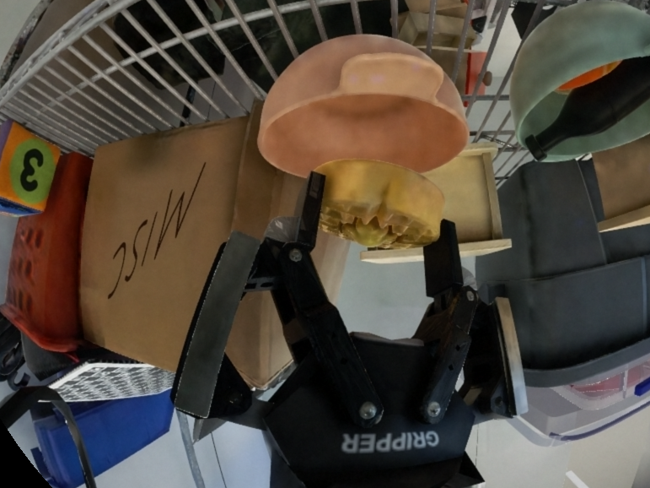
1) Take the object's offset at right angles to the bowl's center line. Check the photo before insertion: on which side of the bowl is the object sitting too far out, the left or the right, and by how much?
The right, 6.1 mm
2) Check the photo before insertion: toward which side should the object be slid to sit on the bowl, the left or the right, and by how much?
The left, 6.1 mm
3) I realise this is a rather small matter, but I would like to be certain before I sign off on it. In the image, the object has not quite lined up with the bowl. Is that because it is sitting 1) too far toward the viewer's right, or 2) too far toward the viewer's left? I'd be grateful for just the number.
1
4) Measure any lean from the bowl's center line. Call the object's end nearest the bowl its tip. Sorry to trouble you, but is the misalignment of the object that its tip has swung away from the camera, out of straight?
Yes
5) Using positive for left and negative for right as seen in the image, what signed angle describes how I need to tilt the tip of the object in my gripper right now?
13°
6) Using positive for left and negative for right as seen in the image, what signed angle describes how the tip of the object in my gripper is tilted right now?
-13°
